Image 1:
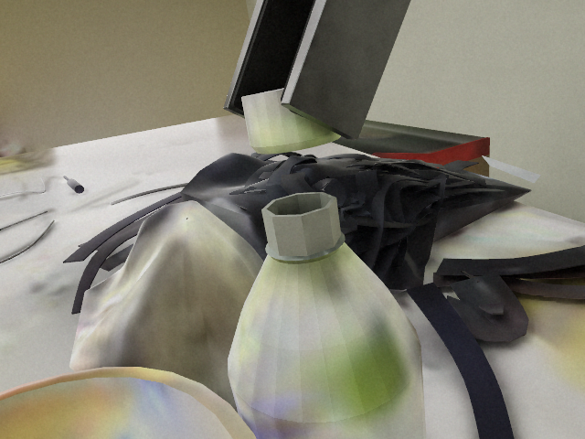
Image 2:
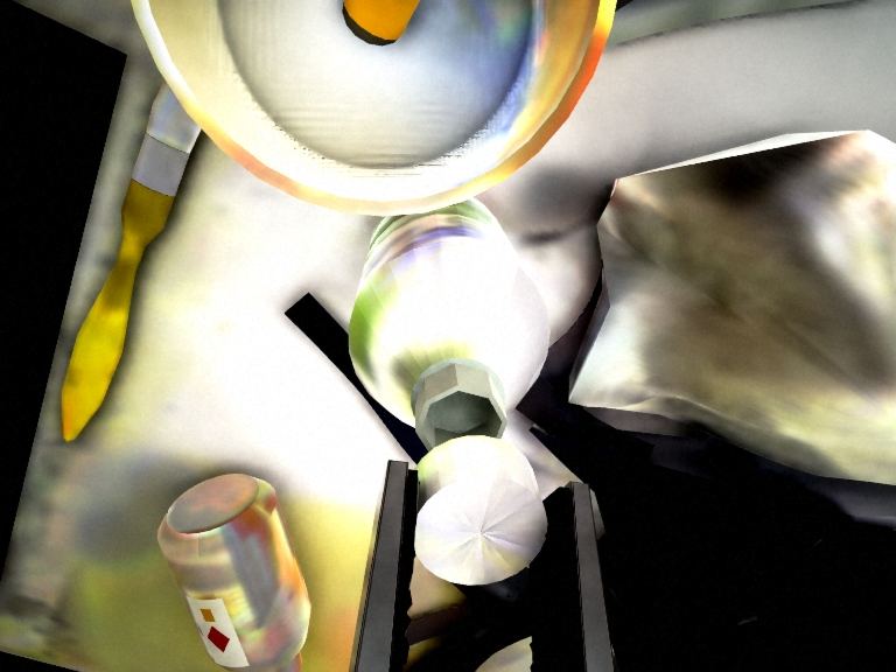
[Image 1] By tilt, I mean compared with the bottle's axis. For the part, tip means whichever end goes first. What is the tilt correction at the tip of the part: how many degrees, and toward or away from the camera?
1.8° away from the camera

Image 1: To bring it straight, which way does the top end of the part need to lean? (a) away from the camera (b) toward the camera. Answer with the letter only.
b

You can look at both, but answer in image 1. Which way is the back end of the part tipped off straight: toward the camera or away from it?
The back end is tipped away from the camera.

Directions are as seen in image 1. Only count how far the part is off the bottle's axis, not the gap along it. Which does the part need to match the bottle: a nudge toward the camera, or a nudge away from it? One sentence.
It needs a nudge toward the camera.

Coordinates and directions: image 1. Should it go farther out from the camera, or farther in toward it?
Farther in toward the camera, 3.6 mm.

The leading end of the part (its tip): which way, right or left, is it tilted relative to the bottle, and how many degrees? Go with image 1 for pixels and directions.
Right, 1.8°

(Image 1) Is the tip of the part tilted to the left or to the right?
The tip is tilted to the right.

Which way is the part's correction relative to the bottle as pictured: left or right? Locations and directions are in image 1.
Left
